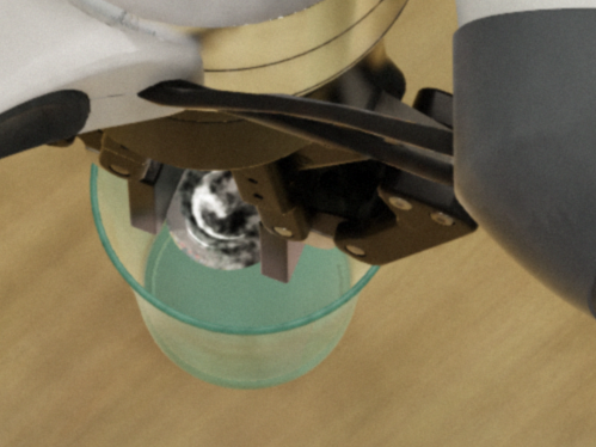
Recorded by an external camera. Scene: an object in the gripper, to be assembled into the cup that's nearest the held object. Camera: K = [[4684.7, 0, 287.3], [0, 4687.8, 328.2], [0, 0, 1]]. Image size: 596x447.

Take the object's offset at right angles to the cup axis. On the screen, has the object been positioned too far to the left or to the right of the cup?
It has been positioned too far to the left.
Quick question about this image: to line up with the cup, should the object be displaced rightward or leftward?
It should be displaced rightward.
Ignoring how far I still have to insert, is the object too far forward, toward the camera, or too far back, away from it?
It's too far forward.
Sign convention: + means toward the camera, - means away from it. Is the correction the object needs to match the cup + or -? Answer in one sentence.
The correction is -.
